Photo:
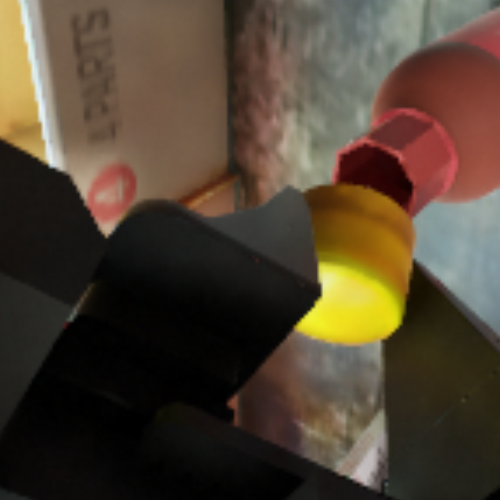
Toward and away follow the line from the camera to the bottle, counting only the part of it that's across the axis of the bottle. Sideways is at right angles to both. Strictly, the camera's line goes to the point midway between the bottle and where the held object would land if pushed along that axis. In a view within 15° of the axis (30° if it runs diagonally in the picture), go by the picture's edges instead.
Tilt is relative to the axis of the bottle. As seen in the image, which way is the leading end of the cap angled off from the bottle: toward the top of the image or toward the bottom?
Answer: top
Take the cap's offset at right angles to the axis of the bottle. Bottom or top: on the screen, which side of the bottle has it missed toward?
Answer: bottom
